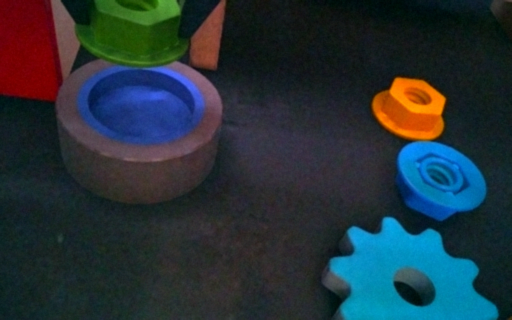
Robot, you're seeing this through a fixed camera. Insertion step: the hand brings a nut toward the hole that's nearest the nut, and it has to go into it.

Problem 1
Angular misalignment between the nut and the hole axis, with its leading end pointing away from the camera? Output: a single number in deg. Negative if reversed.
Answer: 0
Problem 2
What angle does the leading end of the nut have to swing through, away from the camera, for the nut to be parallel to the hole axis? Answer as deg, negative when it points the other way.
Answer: 0
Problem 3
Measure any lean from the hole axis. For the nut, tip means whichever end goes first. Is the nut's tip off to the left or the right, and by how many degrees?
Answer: The left, 4°
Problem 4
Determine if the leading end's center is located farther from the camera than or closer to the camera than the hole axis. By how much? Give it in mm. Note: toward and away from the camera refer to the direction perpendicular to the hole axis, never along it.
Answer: Farther, 3.1 mm
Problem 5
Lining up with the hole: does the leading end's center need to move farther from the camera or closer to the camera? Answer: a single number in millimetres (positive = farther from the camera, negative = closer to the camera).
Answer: -3.1
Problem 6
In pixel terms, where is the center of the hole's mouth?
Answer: (142, 100)
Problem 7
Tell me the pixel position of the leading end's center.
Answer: (133, 35)
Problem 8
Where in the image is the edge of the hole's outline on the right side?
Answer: (194, 103)
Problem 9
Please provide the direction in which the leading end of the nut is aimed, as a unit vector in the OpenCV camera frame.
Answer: [-0.25, 0.68, 0.68]
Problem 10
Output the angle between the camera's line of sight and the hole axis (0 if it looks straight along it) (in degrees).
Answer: 50 degrees
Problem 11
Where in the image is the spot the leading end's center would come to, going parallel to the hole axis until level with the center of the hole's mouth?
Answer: (132, 94)
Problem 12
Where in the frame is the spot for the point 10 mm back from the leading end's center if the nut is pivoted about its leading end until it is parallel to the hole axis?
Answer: (133, 6)
